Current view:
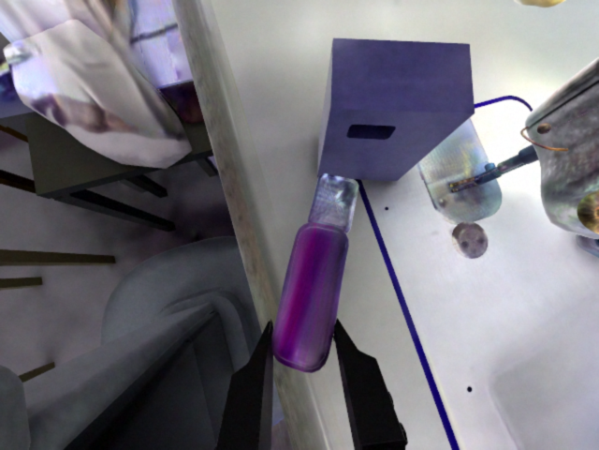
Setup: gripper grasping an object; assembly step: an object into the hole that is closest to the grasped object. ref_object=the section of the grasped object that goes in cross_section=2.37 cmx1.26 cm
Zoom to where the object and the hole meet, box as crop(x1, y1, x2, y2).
crop(240, 90, 480, 330)
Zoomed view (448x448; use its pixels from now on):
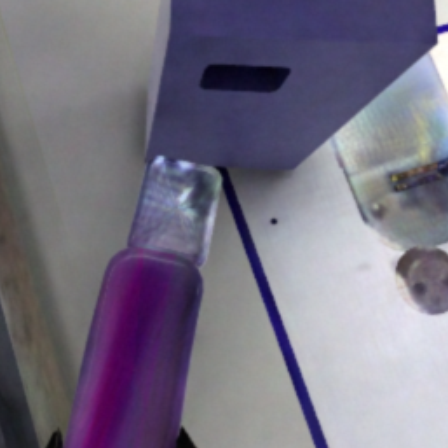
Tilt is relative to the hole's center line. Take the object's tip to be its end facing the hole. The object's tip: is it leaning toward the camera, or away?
away
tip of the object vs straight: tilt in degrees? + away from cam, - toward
+8°
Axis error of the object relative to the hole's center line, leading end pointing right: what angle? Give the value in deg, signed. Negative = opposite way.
9
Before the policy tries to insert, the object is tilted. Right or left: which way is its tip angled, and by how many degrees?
Right, 9 degrees
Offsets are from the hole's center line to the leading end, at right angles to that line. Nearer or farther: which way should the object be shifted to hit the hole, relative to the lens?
Nearer
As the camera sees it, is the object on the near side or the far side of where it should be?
the far side
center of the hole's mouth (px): (243, 78)
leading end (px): (184, 167)
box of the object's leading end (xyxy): [149, 151, 222, 182]
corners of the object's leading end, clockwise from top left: (152, 151), (222, 165), (214, 182), (149, 168)
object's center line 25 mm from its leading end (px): (168, 241)
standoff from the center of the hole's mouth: 26.0 mm
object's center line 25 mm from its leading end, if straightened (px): (182, 246)
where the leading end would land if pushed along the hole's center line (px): (186, 90)
